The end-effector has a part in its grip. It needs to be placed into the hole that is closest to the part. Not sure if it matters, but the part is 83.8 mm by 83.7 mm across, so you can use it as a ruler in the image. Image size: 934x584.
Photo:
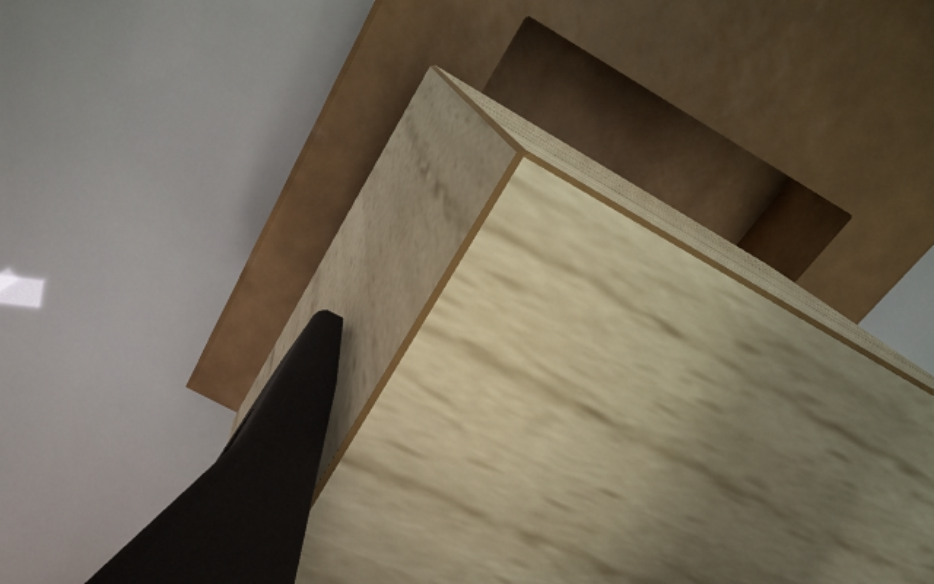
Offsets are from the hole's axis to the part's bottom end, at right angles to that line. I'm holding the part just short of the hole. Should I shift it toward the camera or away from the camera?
I should shift it toward the camera.
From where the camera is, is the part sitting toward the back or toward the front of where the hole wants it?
back
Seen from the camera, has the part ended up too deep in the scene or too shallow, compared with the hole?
Too deep
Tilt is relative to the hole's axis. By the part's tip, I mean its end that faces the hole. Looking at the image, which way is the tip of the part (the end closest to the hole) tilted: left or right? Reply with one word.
left
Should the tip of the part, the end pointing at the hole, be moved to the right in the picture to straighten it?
Yes
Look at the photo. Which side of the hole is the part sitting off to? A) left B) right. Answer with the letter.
A
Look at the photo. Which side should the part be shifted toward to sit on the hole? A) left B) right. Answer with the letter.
B
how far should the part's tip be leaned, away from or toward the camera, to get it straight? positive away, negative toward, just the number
-7°
